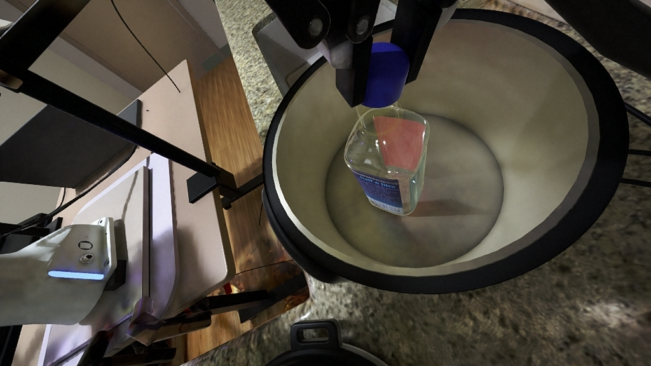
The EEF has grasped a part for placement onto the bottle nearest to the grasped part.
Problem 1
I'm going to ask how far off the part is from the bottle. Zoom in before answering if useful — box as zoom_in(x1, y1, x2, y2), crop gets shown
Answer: zoom_in(320, 20, 420, 120)
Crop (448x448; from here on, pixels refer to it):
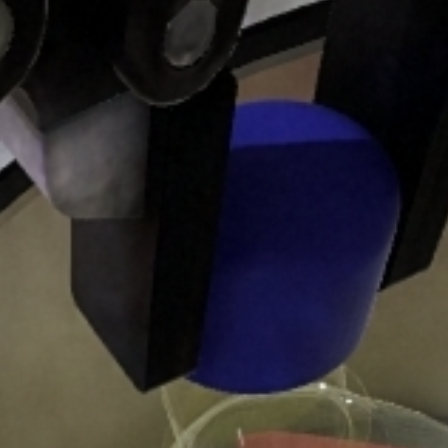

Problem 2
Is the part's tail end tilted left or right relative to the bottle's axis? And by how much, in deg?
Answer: right, 16°

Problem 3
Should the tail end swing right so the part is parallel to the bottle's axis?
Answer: no

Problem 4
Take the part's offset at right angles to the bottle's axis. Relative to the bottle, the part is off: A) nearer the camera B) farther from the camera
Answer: B

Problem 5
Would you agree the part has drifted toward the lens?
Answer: No

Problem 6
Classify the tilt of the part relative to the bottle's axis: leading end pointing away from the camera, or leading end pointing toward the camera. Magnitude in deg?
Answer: away, 3°

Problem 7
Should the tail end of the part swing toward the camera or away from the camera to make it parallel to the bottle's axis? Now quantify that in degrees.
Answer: away, 3°
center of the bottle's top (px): (248, 367)
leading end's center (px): (250, 306)
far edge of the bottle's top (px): (234, 303)
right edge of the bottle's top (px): (341, 337)
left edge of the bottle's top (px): (160, 395)
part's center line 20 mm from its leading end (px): (274, 170)
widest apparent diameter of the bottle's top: 189 px
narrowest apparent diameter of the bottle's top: 133 px
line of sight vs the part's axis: 46°
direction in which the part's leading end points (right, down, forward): [0.09, 0.37, 0.92]
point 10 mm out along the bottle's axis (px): (236, 314)
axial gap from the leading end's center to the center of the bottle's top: 7 mm
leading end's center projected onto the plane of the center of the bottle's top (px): (258, 343)
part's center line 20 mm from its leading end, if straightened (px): (224, 177)
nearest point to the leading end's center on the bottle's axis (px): (240, 330)
